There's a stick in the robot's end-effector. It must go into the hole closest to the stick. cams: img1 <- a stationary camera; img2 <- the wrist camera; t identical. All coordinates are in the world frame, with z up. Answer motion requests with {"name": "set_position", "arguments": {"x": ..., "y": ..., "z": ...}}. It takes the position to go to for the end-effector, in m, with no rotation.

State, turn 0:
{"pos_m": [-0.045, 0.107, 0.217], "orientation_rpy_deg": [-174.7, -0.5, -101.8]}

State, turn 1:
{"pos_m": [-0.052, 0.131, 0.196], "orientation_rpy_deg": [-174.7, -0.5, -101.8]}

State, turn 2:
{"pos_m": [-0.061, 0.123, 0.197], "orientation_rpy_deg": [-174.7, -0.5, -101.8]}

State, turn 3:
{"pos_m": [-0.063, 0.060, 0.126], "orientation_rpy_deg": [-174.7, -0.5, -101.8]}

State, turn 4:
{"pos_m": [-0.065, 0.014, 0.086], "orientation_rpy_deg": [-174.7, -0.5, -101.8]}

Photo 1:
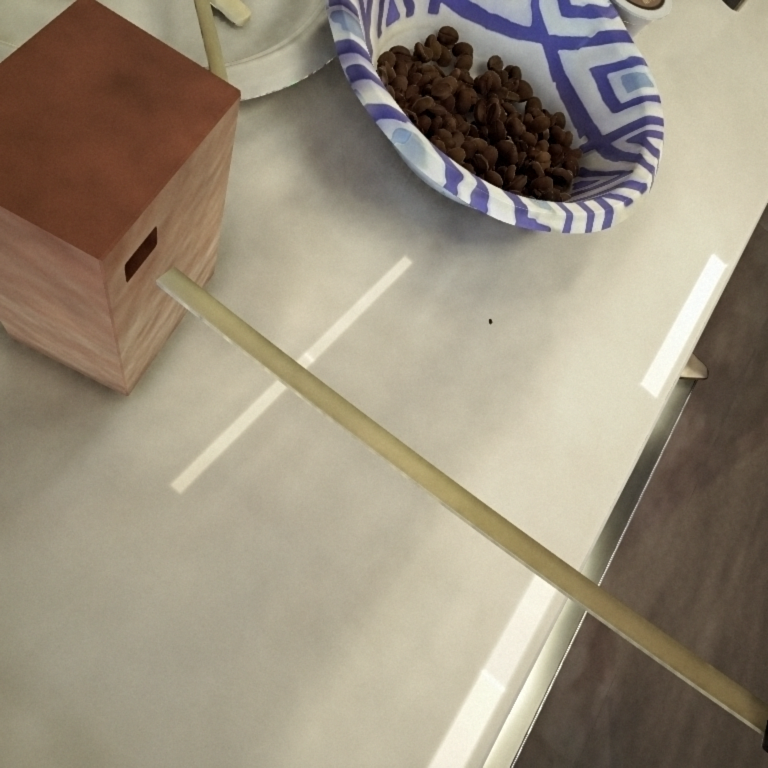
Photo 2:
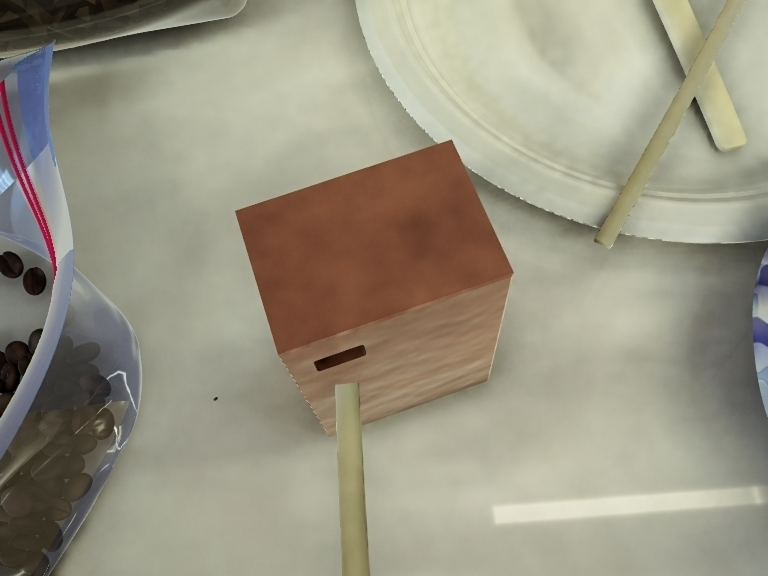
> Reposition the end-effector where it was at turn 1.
{"name": "set_position", "arguments": {"x": -0.052, "y": 0.131, "z": 0.196}}
